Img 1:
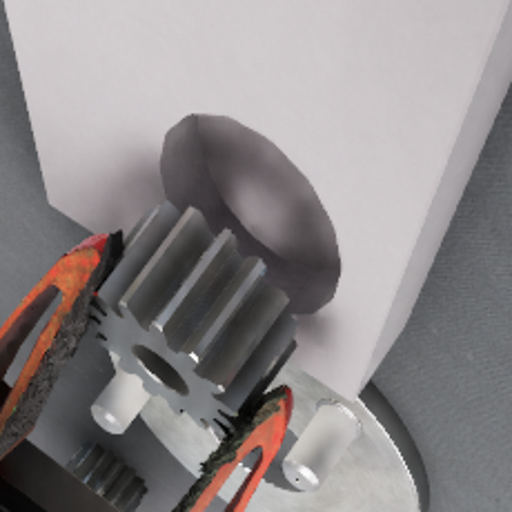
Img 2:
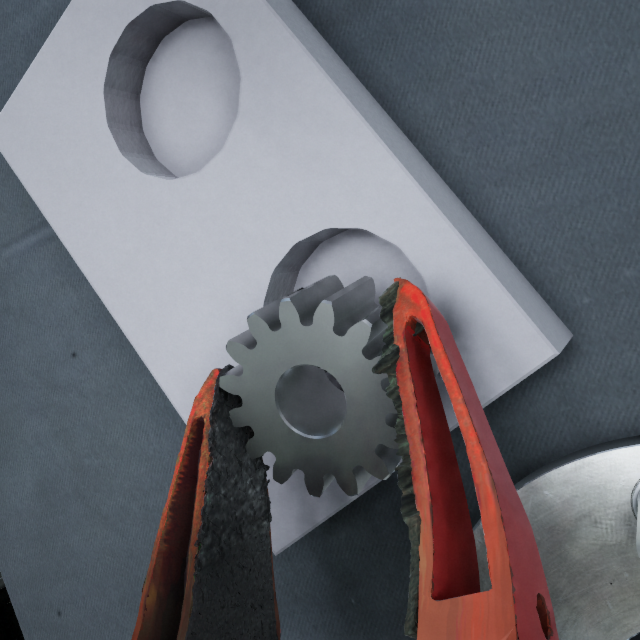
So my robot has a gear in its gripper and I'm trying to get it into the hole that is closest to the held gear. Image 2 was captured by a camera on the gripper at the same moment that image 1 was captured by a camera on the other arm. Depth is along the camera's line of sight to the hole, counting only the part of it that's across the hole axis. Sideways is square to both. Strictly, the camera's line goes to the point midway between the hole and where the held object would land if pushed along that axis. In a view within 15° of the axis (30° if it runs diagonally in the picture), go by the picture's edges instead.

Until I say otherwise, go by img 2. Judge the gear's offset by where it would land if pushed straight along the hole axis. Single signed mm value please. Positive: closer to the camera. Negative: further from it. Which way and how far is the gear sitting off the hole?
2.5

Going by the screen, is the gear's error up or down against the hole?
The error is down on the screen.

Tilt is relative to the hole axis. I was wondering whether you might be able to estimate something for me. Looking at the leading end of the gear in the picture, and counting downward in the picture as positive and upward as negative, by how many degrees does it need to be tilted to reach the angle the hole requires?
+8°
